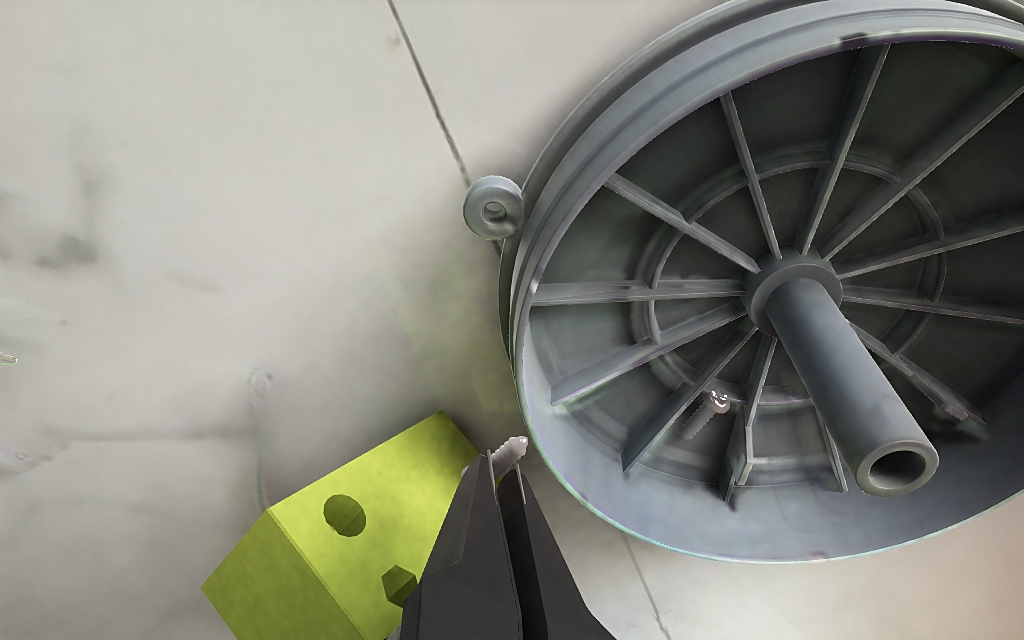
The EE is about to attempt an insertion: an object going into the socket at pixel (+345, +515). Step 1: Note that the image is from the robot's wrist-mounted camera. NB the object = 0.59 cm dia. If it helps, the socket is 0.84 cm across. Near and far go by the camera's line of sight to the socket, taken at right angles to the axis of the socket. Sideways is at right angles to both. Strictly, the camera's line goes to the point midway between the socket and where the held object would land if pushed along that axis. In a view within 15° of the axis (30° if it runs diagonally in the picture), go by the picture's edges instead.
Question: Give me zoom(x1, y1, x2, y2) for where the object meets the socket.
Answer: zoom(290, 300, 630, 640)
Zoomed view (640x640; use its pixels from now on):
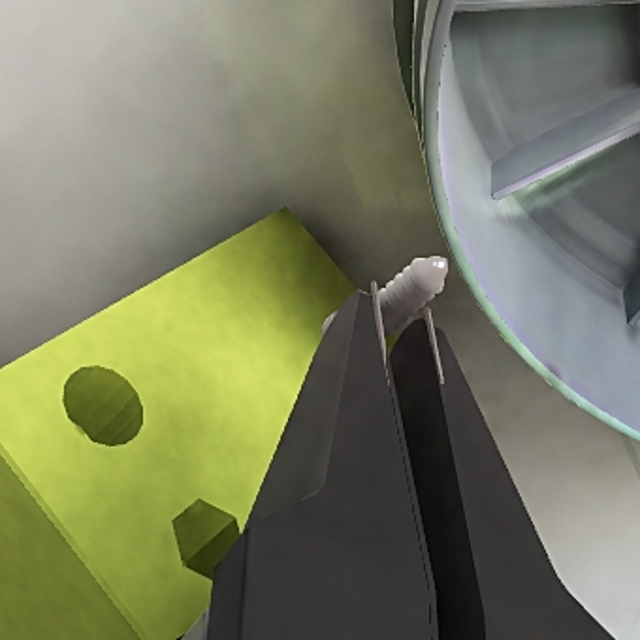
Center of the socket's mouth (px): (103, 405)
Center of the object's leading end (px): (343, 349)
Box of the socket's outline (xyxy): [62, 365, 143, 446]
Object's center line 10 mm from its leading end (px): (409, 291)
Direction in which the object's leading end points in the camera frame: [-0.59, 0.61, 0.53]
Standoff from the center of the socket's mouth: 22.4 mm
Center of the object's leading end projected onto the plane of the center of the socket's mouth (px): (208, 474)
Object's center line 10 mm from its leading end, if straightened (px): (411, 285)
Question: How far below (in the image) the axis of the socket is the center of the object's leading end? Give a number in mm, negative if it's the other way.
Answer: 11.8
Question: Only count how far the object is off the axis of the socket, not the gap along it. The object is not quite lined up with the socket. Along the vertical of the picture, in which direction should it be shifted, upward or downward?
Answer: Upward
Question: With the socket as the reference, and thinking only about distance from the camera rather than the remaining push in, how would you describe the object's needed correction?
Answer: Closer to the camera
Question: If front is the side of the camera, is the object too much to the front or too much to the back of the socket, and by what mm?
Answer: Too much to the back, 3.6 mm.
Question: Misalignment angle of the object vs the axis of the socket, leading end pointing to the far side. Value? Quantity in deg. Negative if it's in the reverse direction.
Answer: 4
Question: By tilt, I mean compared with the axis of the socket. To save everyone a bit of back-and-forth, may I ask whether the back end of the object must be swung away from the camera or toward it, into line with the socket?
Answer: Away
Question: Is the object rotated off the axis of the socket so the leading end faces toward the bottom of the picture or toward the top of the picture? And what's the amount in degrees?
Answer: 1 degree up
